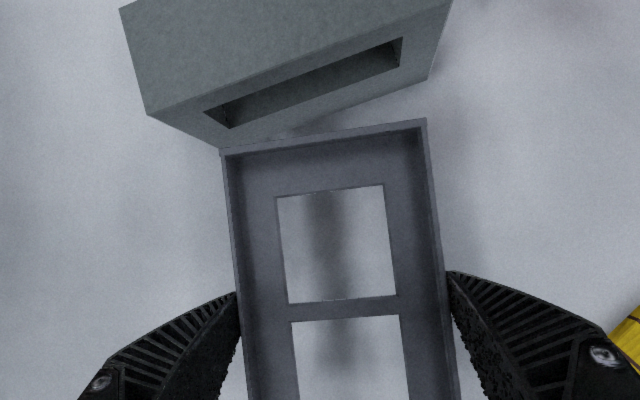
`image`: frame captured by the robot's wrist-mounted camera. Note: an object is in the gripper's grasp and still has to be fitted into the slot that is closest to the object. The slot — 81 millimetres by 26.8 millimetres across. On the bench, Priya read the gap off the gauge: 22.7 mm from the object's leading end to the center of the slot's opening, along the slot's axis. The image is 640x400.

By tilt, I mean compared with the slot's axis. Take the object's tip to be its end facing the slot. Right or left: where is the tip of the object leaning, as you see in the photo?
right

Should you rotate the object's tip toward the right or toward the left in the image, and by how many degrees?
Toward the left, 11°

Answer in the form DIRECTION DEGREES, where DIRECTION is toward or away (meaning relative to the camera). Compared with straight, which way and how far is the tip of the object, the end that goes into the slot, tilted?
toward 4

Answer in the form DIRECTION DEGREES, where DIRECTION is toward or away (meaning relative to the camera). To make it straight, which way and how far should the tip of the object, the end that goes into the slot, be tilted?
away 4
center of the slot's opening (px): (305, 88)
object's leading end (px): (322, 139)
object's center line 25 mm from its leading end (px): (330, 200)
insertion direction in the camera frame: [-0.30, -0.95, 0.11]
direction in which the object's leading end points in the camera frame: [-0.12, -0.99, 0.03]
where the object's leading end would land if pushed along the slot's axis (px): (306, 87)
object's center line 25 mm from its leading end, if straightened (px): (341, 197)
